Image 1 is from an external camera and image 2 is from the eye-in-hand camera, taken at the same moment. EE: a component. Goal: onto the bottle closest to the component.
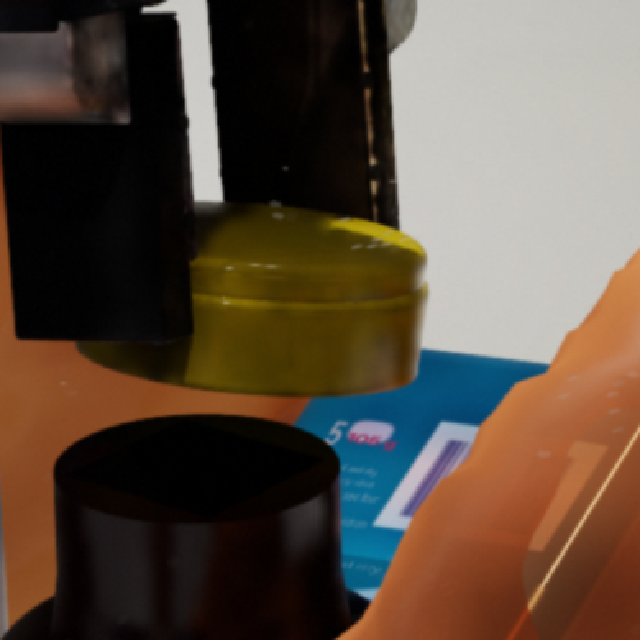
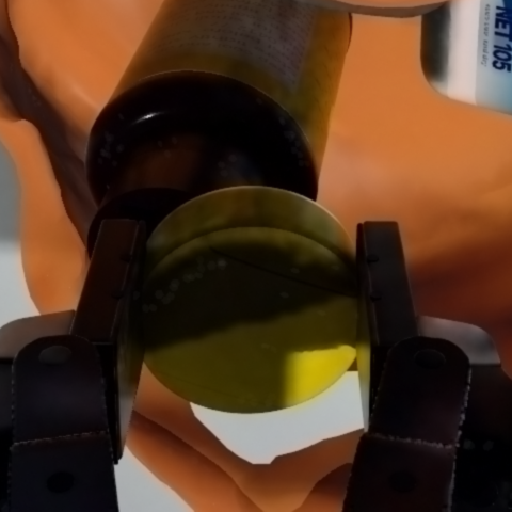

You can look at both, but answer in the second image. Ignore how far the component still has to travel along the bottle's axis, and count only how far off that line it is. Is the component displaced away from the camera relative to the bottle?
No
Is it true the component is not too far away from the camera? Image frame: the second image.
Yes
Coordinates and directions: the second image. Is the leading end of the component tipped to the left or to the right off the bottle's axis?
left
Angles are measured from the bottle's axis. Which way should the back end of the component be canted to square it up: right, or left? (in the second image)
It should be canted left.
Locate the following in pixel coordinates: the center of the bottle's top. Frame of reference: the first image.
(196, 467)
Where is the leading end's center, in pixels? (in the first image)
(246, 358)
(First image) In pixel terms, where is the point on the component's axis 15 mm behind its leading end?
(257, 231)
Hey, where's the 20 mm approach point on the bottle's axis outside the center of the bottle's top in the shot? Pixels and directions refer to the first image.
(192, 303)
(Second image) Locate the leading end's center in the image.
(249, 274)
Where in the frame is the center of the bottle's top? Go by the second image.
(169, 257)
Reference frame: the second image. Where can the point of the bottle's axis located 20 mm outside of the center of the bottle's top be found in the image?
(142, 331)
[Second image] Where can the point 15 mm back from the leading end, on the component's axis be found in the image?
(250, 333)
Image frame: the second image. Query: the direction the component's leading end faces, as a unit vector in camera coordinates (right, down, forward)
[-0.05, -0.46, 0.89]
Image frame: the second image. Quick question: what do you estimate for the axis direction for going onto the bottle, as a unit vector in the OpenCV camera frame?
[0.14, -0.45, 0.88]
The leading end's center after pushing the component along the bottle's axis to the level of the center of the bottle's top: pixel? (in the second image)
(256, 250)
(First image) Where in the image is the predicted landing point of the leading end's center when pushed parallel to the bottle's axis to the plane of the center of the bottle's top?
(247, 413)
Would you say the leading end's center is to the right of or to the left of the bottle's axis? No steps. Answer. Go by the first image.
right
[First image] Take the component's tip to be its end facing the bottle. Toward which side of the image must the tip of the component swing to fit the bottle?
Right
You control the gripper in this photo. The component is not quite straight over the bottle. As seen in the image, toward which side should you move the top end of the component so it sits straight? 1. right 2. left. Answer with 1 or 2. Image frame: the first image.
2
